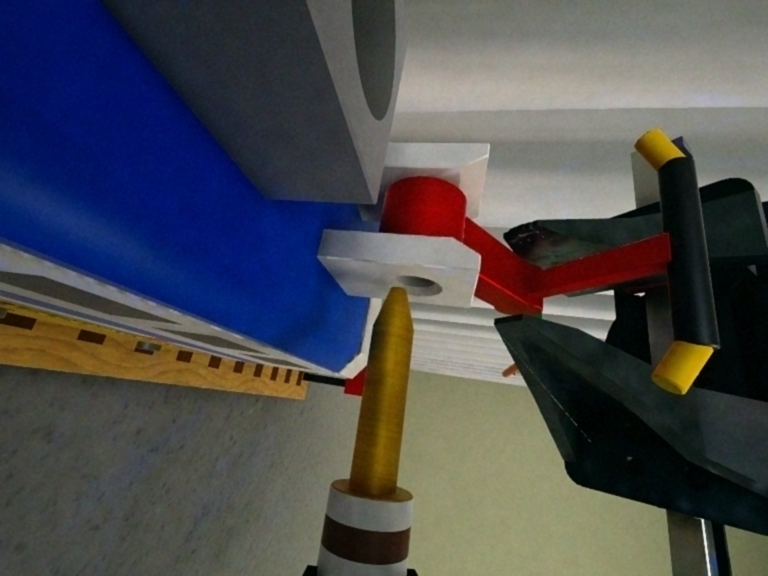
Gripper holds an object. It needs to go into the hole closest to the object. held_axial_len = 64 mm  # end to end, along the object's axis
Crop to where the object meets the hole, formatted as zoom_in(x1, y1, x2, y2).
zoom_in(280, 220, 520, 460)
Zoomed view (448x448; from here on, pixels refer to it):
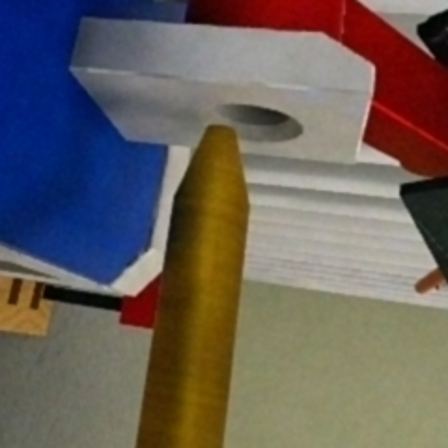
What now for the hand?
Tilt the object's tail end 2.5 degrees to the left, pivoting on its leading end. Shift the object 3.0 mm to the right. Then guide it straight in.
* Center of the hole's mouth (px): [250, 123]
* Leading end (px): [221, 129]
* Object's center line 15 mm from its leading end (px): [202, 270]
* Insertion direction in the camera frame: [0.18, -0.93, 0.31]
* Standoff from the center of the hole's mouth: 1.4 mm
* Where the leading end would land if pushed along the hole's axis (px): [223, 117]
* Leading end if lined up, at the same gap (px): [248, 135]
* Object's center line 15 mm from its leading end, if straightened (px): [196, 269]
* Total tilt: 2.7 degrees
